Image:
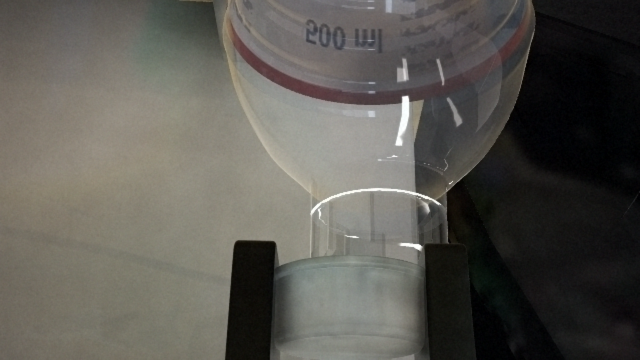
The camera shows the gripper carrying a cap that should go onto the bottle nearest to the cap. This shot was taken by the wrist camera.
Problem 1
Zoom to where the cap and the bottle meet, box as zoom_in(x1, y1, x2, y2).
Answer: zoom_in(180, 10, 530, 360)
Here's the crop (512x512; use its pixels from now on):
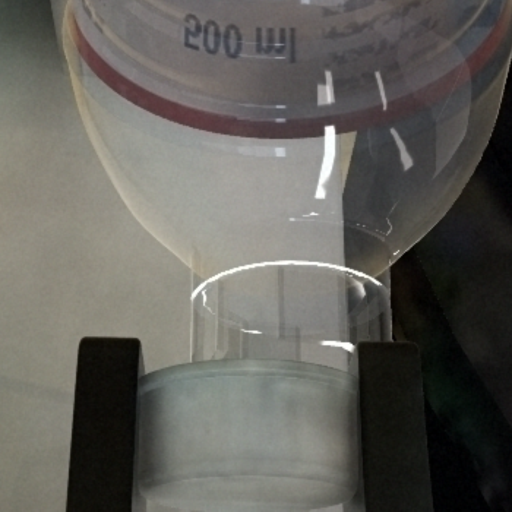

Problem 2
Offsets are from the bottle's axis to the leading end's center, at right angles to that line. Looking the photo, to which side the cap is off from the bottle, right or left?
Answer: Left

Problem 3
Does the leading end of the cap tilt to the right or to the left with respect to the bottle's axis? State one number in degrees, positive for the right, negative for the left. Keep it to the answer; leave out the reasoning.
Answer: -1

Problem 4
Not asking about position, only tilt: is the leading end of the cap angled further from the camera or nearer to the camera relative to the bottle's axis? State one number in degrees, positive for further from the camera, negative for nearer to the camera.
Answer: -1

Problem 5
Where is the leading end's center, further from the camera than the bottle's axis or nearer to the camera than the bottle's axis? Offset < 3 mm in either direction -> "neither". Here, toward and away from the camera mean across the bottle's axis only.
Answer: neither

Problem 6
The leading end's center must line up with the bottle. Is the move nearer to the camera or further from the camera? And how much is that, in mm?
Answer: Further, 1.9 mm
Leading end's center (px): (247, 393)
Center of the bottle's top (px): (290, 366)
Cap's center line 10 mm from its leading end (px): (248, 475)
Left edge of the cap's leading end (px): (128, 394)
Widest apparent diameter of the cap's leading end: 241 px
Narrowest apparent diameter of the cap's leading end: 66 px
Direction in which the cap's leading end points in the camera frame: [0.01, -0.92, 0.40]
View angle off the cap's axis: 74°
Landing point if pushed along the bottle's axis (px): (248, 361)
